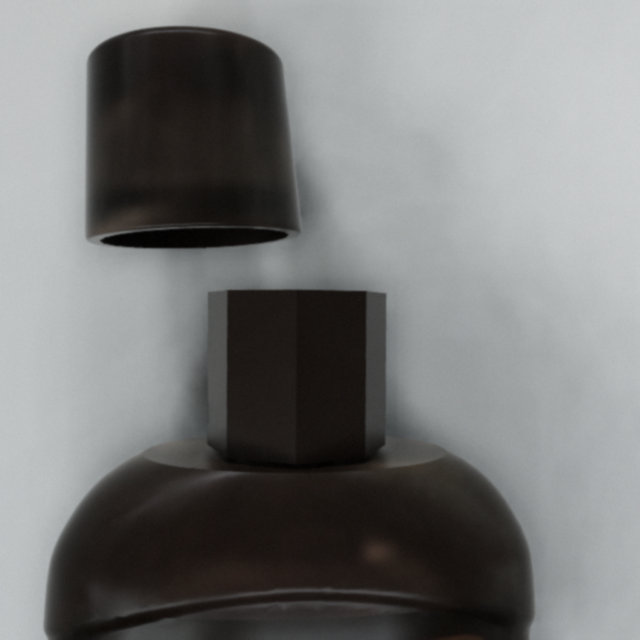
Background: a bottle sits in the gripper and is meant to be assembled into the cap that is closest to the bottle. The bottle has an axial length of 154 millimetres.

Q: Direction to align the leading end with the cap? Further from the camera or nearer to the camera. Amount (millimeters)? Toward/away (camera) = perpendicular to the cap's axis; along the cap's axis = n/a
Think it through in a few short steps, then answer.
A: Leading end at x=297, y=292, cap at x=196, y=238
Gap along the axis ≈ 8.7 mm
Pushed straight in, it lands at x=294, y=232
Its miss has a component of 2.1 px nearer to the camera
Scale that way ≈ 0.69 px/mm
Offset = 2.1 / 0.69 = 3.0 mm
Answer: 3.0 mm further

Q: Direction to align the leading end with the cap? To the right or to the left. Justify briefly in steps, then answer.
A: Leading end at x=297, y=292, cap at x=196, y=238
Gap along the axis ≈ 8.7 mm
Pushed straight in, it lands at x=294, y=232
Its miss has a component of 98.4 px to the right
Scale that way ≈ 6.8 px/mm
Offset = 98.4 / 6.8 = 14.5 mm
Answer: Left

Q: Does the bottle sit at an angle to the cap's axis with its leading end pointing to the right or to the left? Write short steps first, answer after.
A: Leading end at x=297, y=292
50 mm back along its center line: x=294, y=629
If it were straight, that would be at x=313, y=627
The difference has a component of 19.3 px to the left
At about 6.73 px/mm, that's 19.3 / 6.73 = 2.9 mm
Its tail end leans asin(2.9 / 50) = 3° that way, so its leading end points to the right
Answer: Right

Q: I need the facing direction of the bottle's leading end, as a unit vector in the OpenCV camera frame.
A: [0.01, -1.00, -0.01]

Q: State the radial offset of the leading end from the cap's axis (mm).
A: 14.8
